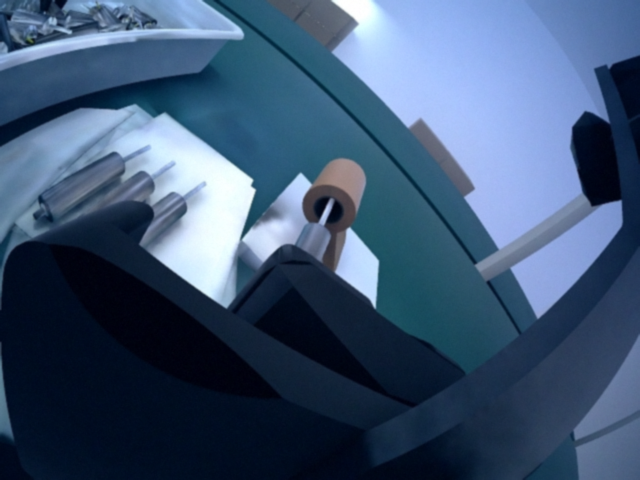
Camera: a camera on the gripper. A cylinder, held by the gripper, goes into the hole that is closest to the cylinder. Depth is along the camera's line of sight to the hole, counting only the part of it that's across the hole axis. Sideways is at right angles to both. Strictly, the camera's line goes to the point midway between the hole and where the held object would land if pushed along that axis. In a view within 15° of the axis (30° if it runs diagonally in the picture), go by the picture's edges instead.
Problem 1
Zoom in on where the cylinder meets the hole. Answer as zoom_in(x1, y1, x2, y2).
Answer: zoom_in(270, 160, 390, 280)
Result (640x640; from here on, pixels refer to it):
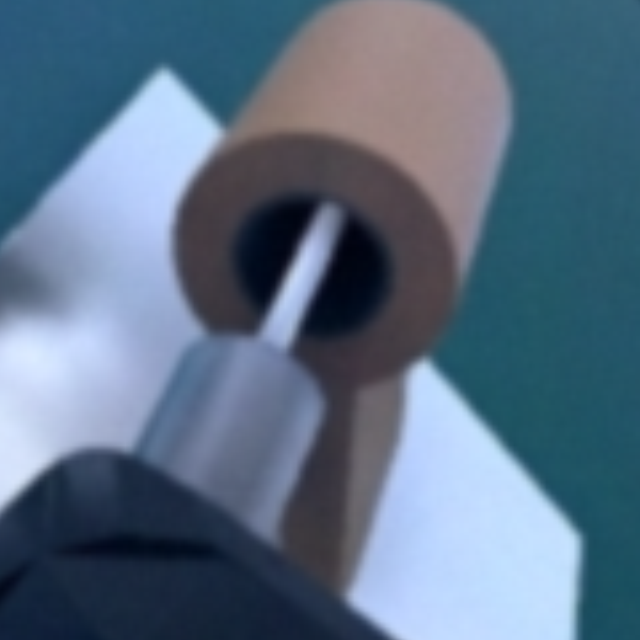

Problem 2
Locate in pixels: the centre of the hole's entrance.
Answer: (312, 267)

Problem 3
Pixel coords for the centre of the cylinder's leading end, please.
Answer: (333, 212)

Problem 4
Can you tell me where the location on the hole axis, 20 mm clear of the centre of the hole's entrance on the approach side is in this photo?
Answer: (265, 361)

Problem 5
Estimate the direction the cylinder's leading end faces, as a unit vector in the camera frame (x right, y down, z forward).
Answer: [0.32, -0.72, 0.61]

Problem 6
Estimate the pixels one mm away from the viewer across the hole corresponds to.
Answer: 7.7

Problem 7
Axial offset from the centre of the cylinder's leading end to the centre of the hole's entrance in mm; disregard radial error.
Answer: 1 mm

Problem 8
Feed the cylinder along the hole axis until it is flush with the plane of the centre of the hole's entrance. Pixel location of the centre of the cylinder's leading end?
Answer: (335, 209)

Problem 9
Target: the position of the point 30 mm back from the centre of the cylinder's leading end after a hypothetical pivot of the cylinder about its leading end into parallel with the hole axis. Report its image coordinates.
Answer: (261, 357)

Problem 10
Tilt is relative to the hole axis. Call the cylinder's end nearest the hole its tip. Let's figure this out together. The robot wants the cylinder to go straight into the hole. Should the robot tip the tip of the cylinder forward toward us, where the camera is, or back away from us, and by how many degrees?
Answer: Back away from us, 14 degrees.

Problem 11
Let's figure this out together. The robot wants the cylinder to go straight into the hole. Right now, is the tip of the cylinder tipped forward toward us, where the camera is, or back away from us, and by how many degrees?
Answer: Forward toward us, 14 degrees.

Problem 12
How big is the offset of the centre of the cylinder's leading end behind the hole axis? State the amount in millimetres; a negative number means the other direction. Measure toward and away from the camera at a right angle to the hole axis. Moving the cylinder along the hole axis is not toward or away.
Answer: -8

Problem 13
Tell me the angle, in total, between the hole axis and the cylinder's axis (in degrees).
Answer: 14°
